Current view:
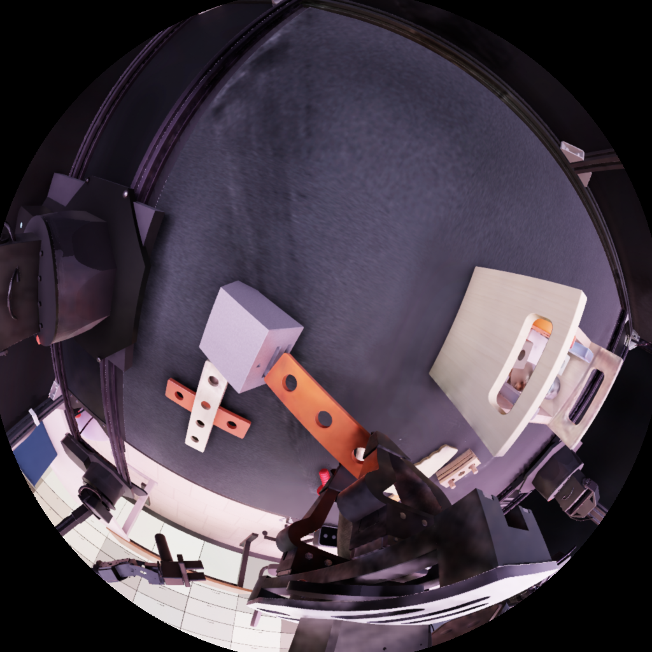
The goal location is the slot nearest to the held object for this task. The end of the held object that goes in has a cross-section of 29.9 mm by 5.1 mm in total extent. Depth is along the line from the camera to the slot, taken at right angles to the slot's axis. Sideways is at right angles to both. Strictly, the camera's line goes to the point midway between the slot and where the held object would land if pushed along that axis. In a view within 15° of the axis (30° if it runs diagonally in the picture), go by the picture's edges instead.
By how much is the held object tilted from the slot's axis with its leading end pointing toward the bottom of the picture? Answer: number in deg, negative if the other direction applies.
-6
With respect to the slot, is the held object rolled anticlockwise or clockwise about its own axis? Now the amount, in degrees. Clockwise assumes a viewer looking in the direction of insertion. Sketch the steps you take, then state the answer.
Across its leading end, its midline runs from [265, 379] to [286, 351]
Matched to the slot, that would run from [266, 378] to [284, 351]
So it's rolled about 9° clockwise
Answer: 9° clockwise
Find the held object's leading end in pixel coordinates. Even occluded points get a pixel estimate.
[275, 365]
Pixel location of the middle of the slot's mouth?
[271, 362]
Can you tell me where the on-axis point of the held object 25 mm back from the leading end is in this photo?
[296, 389]
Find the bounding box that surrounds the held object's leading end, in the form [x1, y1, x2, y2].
[263, 351, 288, 379]
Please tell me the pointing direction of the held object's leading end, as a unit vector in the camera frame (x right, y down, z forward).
[-0.69, -0.63, 0.36]
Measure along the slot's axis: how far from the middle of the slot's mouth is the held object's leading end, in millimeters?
4.4 mm
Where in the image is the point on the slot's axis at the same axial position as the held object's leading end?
[275, 365]
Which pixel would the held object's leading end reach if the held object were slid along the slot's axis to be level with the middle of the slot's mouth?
[271, 362]
